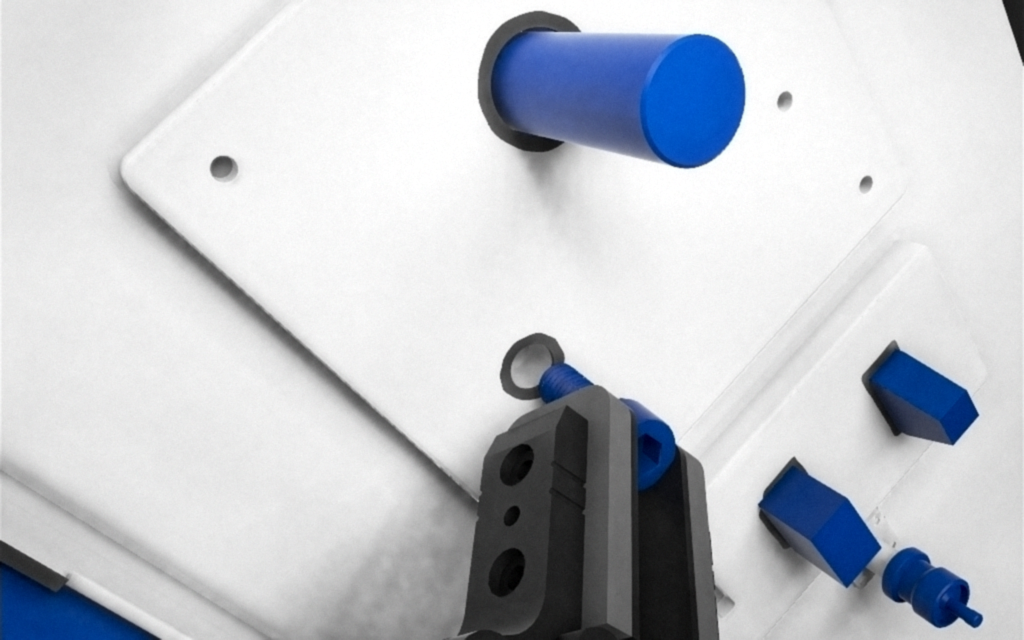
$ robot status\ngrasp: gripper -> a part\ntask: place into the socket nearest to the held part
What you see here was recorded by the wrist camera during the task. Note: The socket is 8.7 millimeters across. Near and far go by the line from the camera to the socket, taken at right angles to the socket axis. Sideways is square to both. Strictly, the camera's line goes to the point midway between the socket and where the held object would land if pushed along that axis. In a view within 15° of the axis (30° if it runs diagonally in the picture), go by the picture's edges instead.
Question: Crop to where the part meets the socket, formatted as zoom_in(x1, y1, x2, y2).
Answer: zoom_in(500, 300, 640, 440)
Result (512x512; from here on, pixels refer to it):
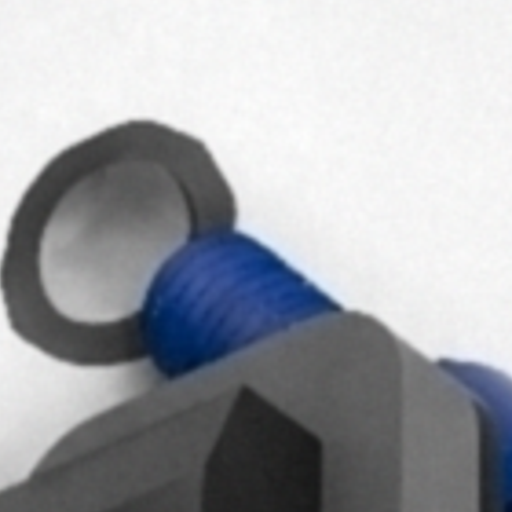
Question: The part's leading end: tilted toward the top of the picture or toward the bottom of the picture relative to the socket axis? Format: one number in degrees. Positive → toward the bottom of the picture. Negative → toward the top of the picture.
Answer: -3
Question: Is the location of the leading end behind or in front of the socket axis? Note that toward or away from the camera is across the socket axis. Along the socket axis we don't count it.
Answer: behind
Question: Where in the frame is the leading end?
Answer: (211, 306)
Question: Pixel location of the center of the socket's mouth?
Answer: (119, 245)
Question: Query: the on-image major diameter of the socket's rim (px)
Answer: 181 px
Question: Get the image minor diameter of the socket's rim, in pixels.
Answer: 147 px
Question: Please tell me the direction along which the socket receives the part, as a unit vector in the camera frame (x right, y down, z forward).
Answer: [-0.45, -0.29, 0.85]
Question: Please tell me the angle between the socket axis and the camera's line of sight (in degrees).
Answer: 35 degrees
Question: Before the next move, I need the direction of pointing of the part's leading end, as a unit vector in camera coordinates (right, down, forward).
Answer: [-0.41, -0.33, 0.85]
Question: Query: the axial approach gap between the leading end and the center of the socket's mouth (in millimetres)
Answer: 1.1 mm
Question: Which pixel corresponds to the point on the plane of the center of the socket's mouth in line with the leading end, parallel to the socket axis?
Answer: (200, 299)
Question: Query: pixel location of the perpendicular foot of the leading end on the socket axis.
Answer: (130, 253)
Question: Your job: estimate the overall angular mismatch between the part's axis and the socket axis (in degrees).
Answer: 3 degrees
